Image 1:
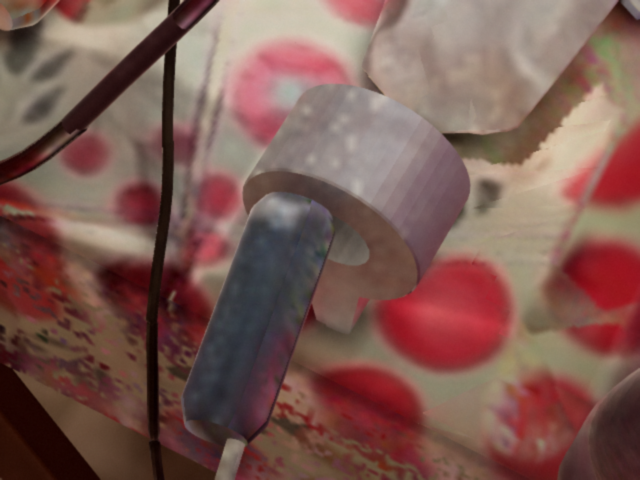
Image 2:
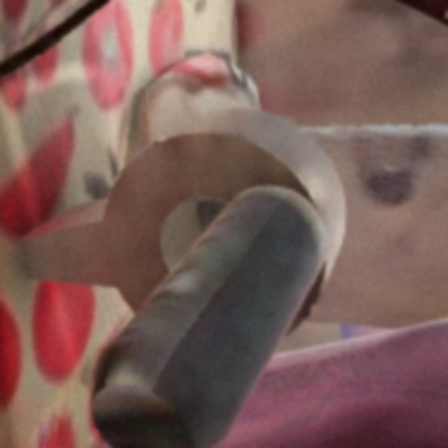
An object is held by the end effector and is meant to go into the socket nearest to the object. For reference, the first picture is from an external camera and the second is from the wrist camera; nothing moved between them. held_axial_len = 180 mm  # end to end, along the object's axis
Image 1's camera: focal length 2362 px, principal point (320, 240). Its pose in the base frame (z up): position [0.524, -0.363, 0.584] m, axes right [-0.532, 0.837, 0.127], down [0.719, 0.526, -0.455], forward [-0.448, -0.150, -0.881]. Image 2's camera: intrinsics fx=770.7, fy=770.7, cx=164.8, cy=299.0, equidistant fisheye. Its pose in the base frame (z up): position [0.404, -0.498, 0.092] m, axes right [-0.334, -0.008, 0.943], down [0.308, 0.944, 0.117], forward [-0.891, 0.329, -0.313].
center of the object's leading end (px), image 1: (299, 206)
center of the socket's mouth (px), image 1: (329, 236)
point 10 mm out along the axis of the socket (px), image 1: (311, 266)
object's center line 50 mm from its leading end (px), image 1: (238, 385)
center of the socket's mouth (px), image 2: (210, 248)
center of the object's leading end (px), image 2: (282, 225)
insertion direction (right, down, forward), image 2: [0.33, -0.38, 0.86]
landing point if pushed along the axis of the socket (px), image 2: (287, 218)
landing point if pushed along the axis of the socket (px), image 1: (308, 191)

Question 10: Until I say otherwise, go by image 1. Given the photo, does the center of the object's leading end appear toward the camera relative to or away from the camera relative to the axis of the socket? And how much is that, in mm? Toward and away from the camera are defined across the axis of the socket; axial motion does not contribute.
toward, 15 mm

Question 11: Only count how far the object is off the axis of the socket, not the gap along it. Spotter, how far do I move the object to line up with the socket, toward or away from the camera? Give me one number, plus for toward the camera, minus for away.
-15 mm

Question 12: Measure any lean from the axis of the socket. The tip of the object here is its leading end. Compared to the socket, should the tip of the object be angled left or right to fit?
Right.

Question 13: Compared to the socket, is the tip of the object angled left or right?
Left.

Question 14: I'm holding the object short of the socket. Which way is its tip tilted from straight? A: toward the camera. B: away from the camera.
A

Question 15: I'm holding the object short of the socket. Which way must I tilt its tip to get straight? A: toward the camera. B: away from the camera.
B

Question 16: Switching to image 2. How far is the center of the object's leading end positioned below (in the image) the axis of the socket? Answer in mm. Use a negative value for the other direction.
-9
